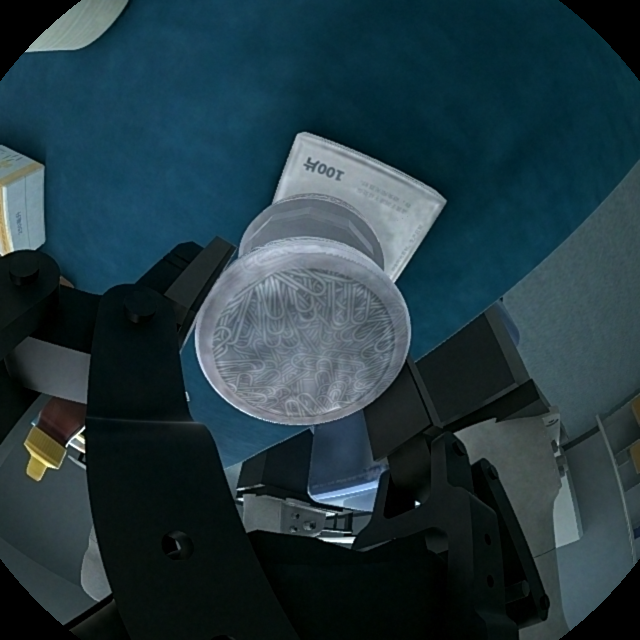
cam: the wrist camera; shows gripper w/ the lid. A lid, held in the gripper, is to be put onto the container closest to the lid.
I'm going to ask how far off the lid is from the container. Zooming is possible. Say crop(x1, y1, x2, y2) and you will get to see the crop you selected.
crop(110, 200, 460, 550)
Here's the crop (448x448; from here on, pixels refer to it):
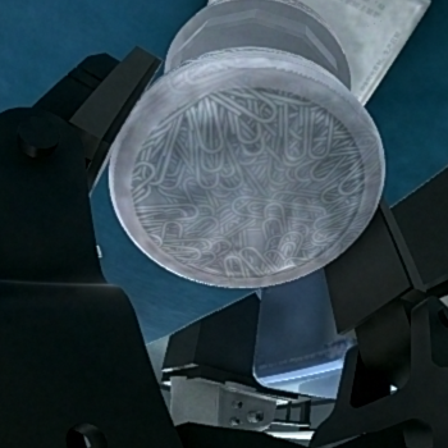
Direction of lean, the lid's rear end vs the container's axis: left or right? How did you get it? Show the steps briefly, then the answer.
Leading end at (247, 176)
10 mm back along its center line: (250, 201)
If it were straight, that would be at (241, 208)
The difference has a component of 7.2 px right
At about 4.59 px/mm, that's 7.2 / 4.59 = 1.6 mm
Its rear end leans asin(1.6 / 10) = 9° that way, so its leading end points left
Answer: right
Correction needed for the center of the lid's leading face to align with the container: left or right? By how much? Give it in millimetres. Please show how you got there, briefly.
Leading end at (247, 176), container at (251, 104)
Gap along the axis ≈ 31.0 mm
Pushed straight on, it lands at (261, 104)
Its miss has a component of 9.6 px right
Scale that way ≈ 3.26 px/mm
Offset = 9.6 / 3.26 = 2.9 mm
Answer: left, 2.9 mm
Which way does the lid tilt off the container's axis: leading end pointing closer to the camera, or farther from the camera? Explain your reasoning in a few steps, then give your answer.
Leading end at (247, 176)
10 mm back along its center line: (250, 201)
If it were straight, that would be at (241, 208)
The difference has a component of 6.7 px closer to the camera
At about 2.91 px/mm, that's 6.7 / 2.91 = 2.3 mm
Its rear end leans asin(2.3 / 10) = 13° that way, so its leading end points farther from the camera
Answer: farther
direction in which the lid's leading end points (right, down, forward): [-0.11, -0.50, 0.86]
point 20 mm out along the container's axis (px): (241, 145)
